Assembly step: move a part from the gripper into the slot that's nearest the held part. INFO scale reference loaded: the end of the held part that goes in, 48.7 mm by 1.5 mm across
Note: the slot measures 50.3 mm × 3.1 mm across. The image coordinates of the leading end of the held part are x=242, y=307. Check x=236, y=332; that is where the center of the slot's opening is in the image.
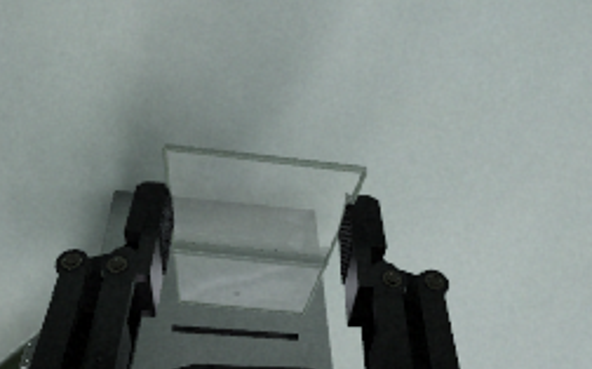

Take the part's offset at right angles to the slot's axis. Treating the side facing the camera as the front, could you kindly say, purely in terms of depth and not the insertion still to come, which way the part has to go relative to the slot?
Toward the front

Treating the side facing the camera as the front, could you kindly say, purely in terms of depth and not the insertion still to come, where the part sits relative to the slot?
Behind it

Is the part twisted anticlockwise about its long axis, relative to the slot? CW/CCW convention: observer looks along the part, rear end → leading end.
no

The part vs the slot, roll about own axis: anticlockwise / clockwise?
clockwise

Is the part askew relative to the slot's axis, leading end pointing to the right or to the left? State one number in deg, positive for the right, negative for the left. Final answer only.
1

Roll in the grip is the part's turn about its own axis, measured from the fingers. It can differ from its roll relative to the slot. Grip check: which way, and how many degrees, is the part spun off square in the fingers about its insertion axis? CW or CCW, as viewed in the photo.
CW 2°

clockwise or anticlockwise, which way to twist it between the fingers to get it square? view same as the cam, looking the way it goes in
anticlockwise

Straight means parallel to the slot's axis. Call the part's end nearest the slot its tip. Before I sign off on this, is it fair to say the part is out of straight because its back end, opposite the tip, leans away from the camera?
No

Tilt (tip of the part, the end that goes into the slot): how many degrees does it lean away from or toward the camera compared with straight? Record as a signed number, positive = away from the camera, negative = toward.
18°

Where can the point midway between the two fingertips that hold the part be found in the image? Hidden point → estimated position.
x=258, y=206

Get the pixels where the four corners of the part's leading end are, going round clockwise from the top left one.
x=178, y=299, x=304, y=311, x=304, y=315, x=178, y=303

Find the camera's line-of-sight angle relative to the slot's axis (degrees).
34

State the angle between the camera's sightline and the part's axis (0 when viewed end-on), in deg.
19

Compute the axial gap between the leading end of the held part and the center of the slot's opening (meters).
0.0136

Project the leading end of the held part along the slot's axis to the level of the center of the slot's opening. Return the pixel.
x=237, y=327
